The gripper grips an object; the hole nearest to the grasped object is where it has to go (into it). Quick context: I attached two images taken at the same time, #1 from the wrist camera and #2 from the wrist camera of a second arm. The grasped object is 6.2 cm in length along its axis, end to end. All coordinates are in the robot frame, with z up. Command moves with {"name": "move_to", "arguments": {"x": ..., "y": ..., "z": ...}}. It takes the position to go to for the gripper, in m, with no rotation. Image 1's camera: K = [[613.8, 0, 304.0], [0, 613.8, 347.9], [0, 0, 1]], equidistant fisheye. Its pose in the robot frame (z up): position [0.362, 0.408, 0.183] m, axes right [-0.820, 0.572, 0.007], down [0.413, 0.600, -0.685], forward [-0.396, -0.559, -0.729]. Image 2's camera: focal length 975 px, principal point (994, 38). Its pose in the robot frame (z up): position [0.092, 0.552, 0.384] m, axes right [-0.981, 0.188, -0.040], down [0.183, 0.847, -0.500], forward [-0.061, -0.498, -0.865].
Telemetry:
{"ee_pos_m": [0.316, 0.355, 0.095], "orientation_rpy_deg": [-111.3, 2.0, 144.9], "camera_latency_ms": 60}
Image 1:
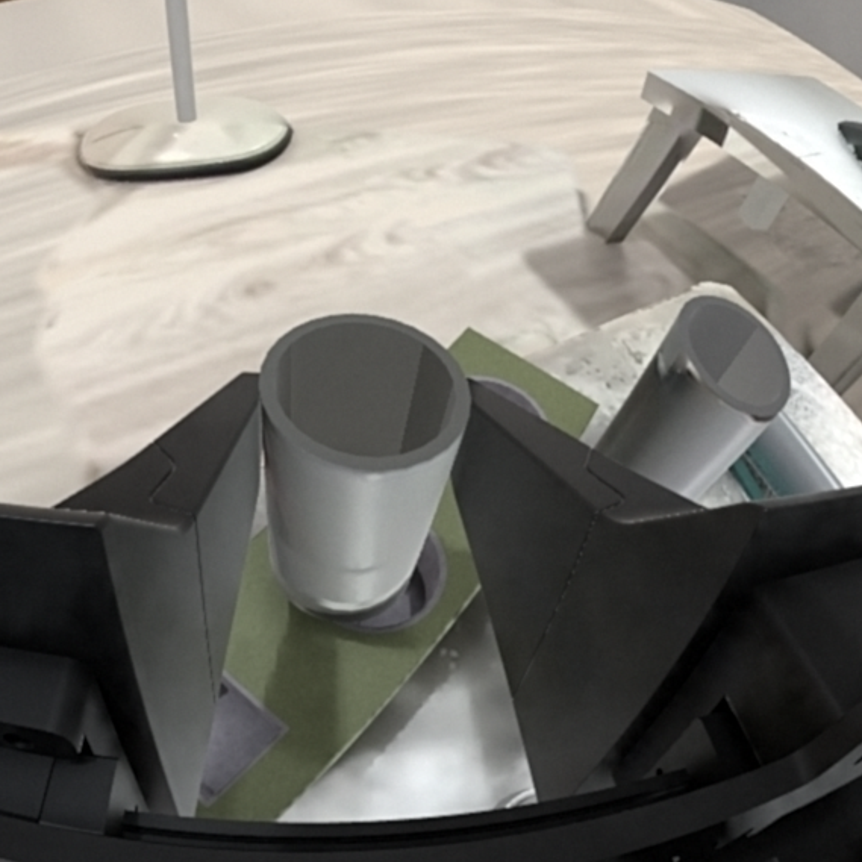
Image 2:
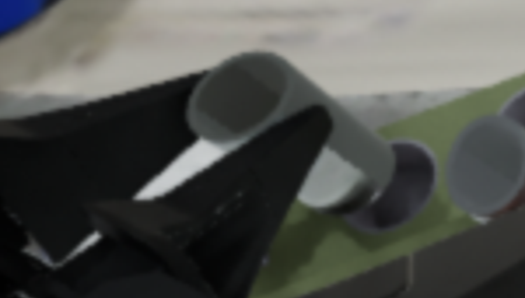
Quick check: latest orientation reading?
[-111.3, 2.0, 144.9]

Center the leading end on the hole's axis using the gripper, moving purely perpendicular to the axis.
{"name": "move_to", "arguments": {"x": 0.307, "y": 0.357, "z": 0.095}}

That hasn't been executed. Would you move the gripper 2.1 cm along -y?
{"name": "move_to", "arguments": {"x": 0.316, "y": 0.334, "z": 0.095}}
